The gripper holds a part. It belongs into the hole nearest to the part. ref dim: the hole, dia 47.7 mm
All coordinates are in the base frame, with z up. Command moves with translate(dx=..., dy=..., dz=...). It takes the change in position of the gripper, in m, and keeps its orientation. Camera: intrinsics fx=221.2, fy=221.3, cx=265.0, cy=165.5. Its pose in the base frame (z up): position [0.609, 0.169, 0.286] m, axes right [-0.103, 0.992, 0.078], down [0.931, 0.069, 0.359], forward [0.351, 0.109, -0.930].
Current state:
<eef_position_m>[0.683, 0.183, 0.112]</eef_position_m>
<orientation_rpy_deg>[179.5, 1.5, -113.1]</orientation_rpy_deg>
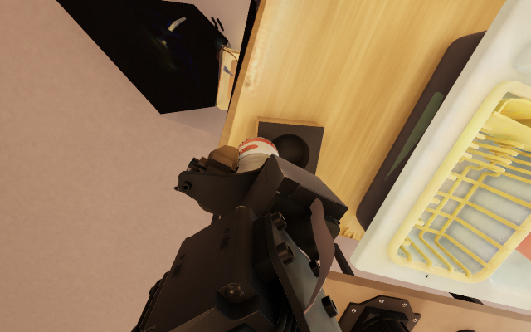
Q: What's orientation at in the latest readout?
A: [179.5, 1.5, -113.1]
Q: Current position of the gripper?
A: [0.683, 0.183, 0.112]
